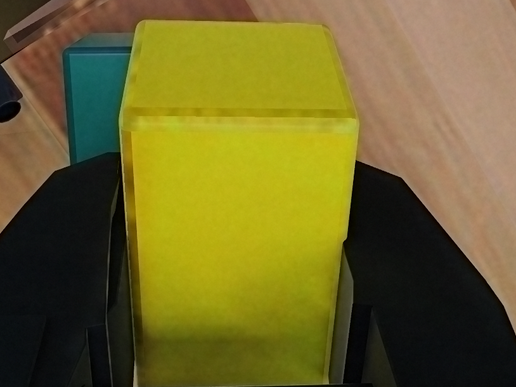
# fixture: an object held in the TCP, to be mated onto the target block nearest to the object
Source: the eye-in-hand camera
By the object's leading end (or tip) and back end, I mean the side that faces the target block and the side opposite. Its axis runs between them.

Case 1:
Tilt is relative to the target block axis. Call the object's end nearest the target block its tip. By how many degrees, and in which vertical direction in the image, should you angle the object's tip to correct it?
17° down

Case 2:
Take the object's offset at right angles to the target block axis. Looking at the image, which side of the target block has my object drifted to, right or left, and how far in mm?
Right, 18 mm

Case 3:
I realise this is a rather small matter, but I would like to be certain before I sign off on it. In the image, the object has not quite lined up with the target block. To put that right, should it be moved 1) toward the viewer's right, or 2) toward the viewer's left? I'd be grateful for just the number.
2

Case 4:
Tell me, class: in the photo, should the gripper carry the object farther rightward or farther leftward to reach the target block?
It should carry it farther leftward.

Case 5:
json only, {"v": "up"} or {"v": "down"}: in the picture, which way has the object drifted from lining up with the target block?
{"v": "down"}

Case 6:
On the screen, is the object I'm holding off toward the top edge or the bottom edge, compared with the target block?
bottom
